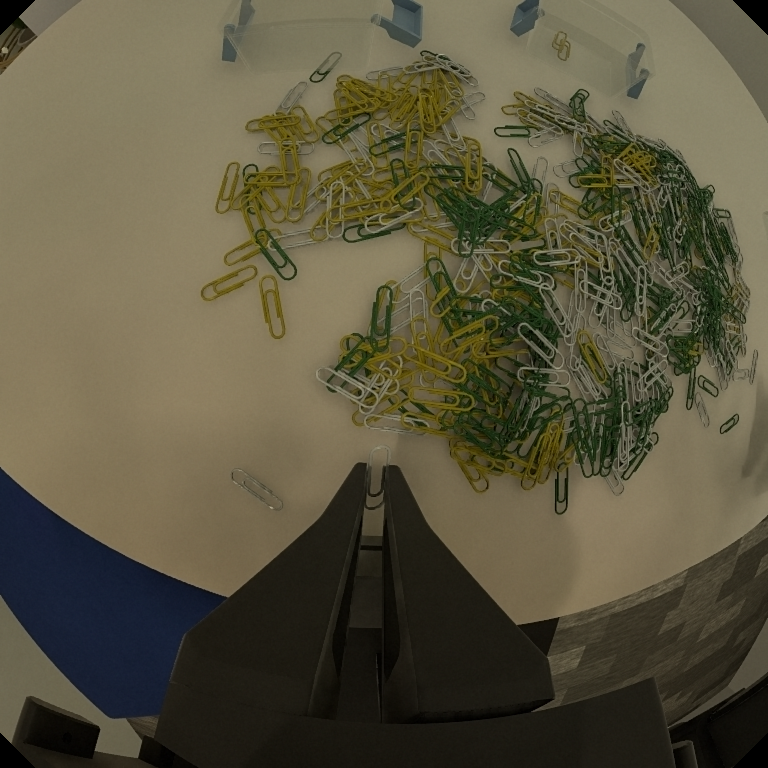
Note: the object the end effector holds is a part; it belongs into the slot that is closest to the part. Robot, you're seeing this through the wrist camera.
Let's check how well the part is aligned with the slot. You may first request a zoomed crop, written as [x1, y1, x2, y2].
[270, 390, 450, 570]
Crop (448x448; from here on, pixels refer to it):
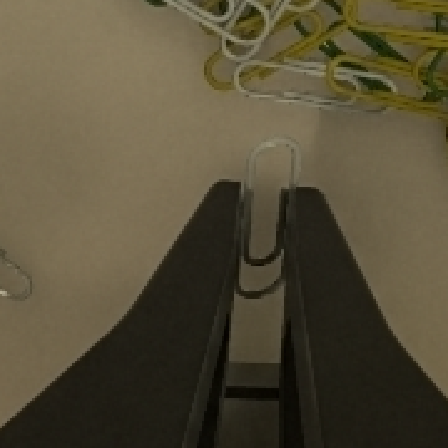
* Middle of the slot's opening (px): x=247, y=393
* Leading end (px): x=258, y=296
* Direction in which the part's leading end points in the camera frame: [-0.07, 0.85, 0.52]
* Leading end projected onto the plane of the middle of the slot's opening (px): x=253, y=375
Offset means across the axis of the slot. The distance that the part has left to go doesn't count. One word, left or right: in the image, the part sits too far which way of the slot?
right
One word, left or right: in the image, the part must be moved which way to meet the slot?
left
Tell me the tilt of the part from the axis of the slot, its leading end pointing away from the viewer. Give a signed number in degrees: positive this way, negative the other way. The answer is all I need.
10
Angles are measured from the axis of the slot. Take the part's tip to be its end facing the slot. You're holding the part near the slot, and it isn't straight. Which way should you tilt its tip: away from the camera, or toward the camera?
toward
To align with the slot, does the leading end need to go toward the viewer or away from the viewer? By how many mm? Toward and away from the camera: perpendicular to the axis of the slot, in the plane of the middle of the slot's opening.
4 mm toward
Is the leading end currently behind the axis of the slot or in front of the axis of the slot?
Behind
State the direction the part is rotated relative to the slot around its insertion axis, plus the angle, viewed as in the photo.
counterclockwise, 18°
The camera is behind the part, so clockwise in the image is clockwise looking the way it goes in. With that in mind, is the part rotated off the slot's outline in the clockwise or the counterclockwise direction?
It's rotated off in the counterclockwise direction.
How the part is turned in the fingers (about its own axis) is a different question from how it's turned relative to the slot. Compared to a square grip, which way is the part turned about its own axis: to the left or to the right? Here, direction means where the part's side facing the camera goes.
Right
